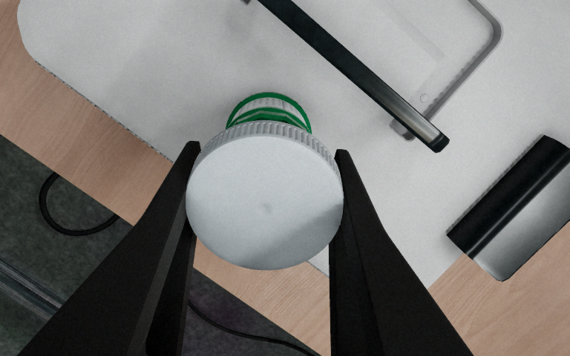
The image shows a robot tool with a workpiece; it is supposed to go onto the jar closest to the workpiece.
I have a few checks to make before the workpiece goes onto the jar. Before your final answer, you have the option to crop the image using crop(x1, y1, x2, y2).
crop(160, 60, 410, 310)
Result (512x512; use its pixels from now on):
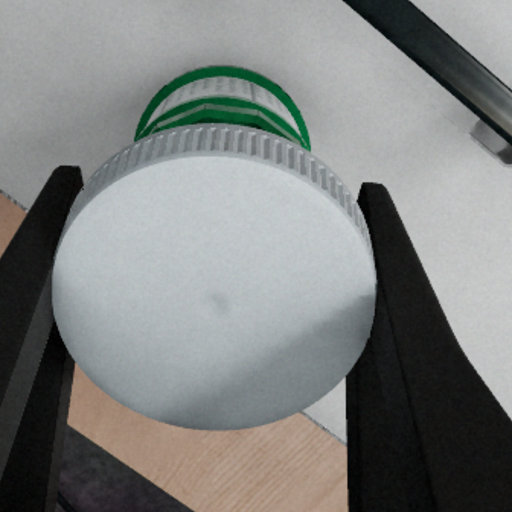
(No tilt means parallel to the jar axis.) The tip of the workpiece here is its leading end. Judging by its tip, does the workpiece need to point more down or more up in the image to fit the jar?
down
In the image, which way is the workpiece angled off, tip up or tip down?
Tip up
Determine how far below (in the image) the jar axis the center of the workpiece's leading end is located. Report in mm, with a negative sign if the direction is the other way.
-2.3
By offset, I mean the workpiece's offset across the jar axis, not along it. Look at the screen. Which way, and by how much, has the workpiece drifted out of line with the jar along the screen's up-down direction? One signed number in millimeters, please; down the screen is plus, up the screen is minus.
-2.3 mm
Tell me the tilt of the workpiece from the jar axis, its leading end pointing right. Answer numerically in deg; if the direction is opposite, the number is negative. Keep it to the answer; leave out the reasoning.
+2
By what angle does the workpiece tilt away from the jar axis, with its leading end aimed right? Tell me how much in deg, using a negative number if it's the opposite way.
+2
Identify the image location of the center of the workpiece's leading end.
(216, 268)
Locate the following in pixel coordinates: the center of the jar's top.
(219, 210)
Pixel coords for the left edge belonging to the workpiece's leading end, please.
(62, 267)
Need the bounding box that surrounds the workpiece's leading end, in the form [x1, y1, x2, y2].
[62, 123, 372, 392]
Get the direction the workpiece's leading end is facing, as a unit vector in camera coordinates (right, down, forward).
[0.01, -0.48, 0.88]
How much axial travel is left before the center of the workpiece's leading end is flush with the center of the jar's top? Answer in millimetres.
Hard to tell from nearly end-on: about 35 to 52 mm. A side view would help.
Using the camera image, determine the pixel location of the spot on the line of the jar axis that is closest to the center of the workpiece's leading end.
(215, 284)
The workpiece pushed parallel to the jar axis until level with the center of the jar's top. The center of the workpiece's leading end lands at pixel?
(220, 197)
